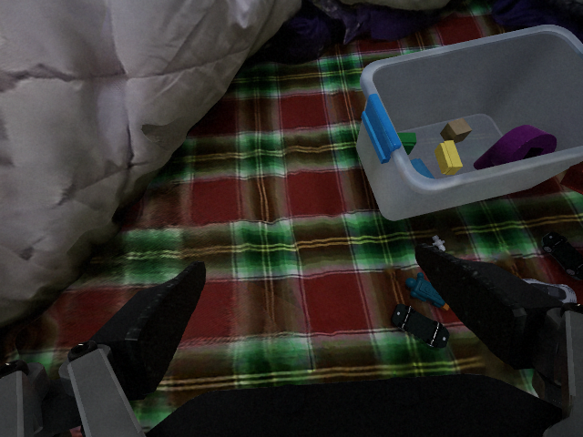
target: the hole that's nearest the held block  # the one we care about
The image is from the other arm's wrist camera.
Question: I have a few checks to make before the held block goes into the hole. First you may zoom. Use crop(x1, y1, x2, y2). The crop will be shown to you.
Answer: crop(463, 110, 583, 230)
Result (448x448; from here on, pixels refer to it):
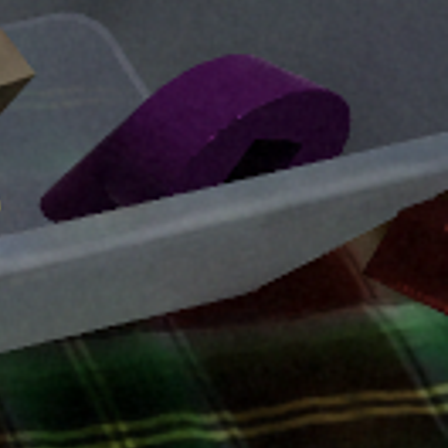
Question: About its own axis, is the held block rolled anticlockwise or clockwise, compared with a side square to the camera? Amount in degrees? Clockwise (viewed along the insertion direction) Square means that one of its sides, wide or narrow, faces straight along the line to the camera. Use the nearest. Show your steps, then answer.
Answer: Across its leading end, its midline runs from (387, 264) to (426, 200)
Square to the camera, that would run from (373, 266) to (441, 199)
So it's rolled about 32° anticlockwise
Answer: 32° anticlockwise
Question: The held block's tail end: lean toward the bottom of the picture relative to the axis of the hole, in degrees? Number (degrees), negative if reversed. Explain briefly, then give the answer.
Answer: Leading end at (406, 233)
10 mm back along its center line: (444, 249)
If it were straight, that would be at (439, 251)
The difference has a component of 4.0 px toward the top of the picture
At about 4.53 px/mm, that's 4.0 / 4.53 = 0.9 mm
Its tail end leans asin(0.9 / 10) = 5° that way, so its leading end points toward the bottom of the picture
Answer: -5
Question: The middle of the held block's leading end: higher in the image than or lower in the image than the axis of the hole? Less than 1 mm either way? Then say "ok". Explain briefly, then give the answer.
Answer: Leading end at (406, 233), hole at (255, 174)
Gap along the axis ≈ 51.3 mm
Pushed straight in, it lands at (262, 154)
Its miss has a component of 21.9 px toward the top of the picture
Scale that way ≈ 3.72 px/mm
Offset = 21.9 / 3.72 = 5.9 mm
Answer: Higher
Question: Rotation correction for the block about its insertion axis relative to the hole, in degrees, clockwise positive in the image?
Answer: +17
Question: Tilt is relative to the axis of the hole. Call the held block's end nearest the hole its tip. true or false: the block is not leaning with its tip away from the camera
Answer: true
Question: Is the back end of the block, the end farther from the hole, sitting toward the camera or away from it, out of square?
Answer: Away from it
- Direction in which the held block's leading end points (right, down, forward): [-0.27, -0.60, 0.75]
